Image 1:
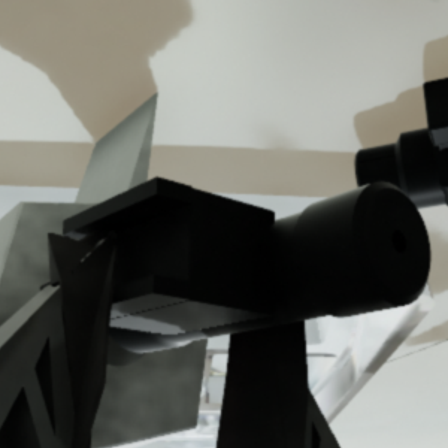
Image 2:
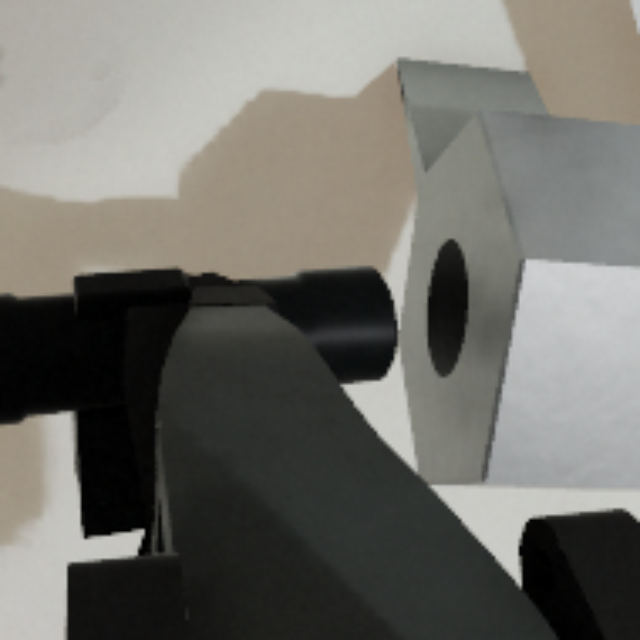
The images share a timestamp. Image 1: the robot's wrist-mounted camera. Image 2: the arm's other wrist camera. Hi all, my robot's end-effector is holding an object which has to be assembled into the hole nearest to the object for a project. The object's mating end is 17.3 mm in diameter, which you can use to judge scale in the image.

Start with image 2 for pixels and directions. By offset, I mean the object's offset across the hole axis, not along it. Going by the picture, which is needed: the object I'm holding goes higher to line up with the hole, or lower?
higher
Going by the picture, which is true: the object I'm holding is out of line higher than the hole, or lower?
lower
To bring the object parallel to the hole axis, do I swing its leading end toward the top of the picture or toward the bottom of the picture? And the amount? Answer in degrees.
down, 8.5 deg
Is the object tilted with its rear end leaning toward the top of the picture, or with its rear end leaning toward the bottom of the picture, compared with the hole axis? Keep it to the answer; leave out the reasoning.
down
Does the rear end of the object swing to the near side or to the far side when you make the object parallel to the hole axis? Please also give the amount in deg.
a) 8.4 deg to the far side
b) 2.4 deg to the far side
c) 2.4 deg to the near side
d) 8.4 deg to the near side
a
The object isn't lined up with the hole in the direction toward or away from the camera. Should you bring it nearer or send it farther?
Farther
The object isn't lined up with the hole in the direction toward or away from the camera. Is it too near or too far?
Too near
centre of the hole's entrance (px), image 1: [111, 317]
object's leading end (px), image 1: [134, 309]
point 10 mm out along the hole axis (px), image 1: [140, 301]
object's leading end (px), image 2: [378, 322]
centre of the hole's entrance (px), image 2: [445, 307]
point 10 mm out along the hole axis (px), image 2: [382, 303]
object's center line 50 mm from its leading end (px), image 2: [30, 356]
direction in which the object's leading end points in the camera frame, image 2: [0.95, -0.08, 0.30]
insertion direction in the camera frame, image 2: [0.99, 0.07, 0.16]
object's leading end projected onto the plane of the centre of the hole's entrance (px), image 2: [446, 326]
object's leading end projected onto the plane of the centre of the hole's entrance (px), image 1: [104, 325]
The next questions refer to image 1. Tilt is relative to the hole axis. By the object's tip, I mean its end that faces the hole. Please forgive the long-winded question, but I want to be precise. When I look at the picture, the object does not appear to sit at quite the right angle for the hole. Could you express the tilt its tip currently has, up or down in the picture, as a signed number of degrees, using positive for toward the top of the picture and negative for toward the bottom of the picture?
+8.4°
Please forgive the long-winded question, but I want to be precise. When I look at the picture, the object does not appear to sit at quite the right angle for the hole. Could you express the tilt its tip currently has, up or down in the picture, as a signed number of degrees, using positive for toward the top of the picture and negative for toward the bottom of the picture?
+8.4°
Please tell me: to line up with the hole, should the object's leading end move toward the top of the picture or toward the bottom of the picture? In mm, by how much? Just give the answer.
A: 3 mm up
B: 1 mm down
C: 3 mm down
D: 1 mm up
D
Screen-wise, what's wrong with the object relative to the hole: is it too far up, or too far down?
It's too far down on the screen.
